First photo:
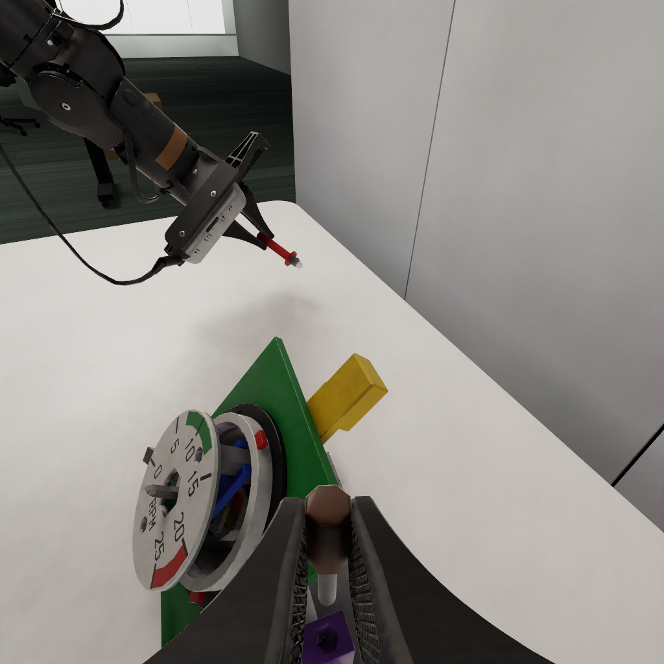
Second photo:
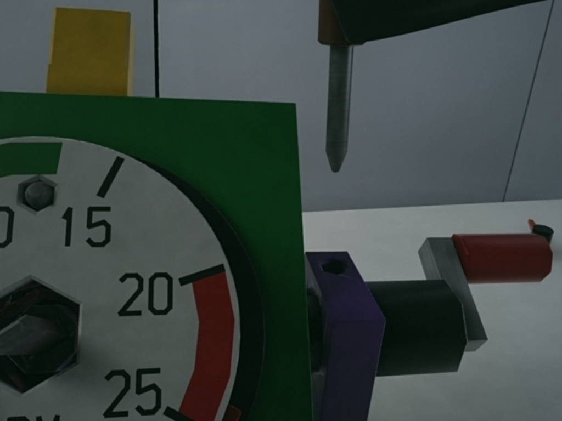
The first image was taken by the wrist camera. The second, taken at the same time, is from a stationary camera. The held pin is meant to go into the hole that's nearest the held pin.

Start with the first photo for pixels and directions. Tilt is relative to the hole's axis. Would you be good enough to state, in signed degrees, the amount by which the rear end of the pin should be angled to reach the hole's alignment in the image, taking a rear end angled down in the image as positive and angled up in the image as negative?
+4°
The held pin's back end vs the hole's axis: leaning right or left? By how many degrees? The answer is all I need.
0°
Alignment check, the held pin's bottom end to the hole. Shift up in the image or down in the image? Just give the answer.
down
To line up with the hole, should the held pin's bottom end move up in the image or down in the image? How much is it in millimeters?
3 mm down
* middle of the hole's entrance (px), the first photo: (325, 638)
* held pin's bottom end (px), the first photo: (326, 603)
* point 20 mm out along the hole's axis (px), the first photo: (326, 621)
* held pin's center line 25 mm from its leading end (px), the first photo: (327, 568)
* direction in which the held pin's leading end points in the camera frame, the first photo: [-0.01, 0.82, 0.58]
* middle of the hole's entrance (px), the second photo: (333, 265)
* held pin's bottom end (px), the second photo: (335, 171)
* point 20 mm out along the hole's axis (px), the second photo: (341, 204)
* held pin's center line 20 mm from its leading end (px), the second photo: (339, 99)
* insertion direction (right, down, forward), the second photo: [-0.07, 0.92, 0.40]
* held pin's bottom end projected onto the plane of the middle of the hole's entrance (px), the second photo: (324, 264)
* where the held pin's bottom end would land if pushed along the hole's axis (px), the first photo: (326, 629)
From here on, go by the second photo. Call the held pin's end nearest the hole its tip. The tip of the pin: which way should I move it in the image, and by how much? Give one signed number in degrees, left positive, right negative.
4°
